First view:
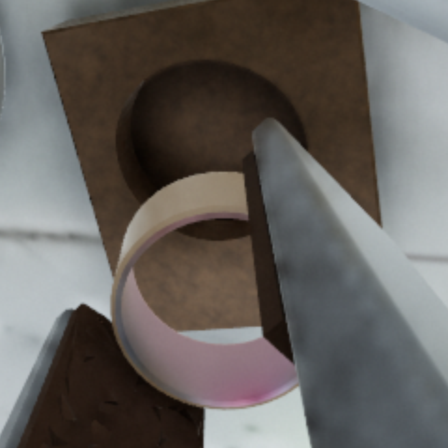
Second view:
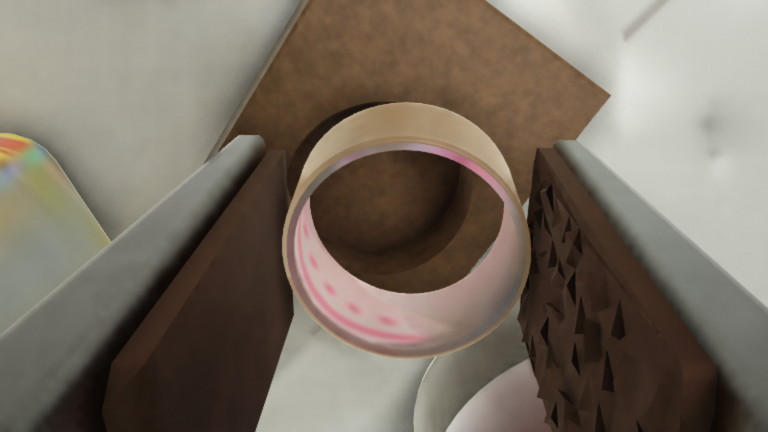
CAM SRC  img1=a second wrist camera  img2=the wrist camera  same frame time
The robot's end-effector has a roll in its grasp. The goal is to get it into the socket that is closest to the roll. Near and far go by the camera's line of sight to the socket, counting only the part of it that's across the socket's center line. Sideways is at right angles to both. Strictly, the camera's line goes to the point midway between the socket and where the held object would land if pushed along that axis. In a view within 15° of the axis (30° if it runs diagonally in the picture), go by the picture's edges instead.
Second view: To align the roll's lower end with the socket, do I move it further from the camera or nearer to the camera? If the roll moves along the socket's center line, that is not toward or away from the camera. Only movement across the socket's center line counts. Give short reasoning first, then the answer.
The second view: leading end at [405, 209], socket at [380, 194]
The first view: leading end at [224, 263], socket at [209, 153]
Let g be the gap along the axis, d the offset away from the second view's camera, and s the offset to the right in the second view
s ≈ 3.1 mm
In the second view it looks 3.2 mm out along the axis: 0.43 g + 0.9 d - 0.03 s = 3.2
In the first view it looks 10.4 mm across the axis (right is positive): -1.0 d + 0.02 s = 10.4
Solving: g = 29.3 mm, d = -10.3 mm
Answer: further
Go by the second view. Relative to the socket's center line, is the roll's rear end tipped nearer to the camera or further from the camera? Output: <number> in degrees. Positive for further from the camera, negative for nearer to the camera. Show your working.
Leading end at [405, 209]
10 mm back along its center line: [404, 238]
If it were straight, that would be at [417, 241]
The difference has a component of 7.0 px nearer to the camera
At about 6.52 px/mm, that's 7.0 / 6.52 = 1.1 mm
Its rear end leans asin(1.1 / 10) = 6° that way, so its leading end points further from the camera
Answer: -6
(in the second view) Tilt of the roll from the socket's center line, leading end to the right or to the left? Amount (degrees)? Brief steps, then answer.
Leading end at [405, 209]
10 mm back along its center line: [404, 238]
If it were straight, that would be at [417, 241]
The difference has a component of 11.7 px to the left
At about 7.53 px/mm, that's 11.7 / 7.53 = 1.6 mm
Its rear end leans asin(1.6 / 10) = 9° that way, so its leading end points to the right
Answer: right, 9°
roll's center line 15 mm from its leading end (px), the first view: [223, 307]
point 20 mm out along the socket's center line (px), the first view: [187, 193]
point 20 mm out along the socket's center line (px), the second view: [396, 243]
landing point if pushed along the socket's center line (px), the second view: [378, 142]
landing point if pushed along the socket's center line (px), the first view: [249, 191]
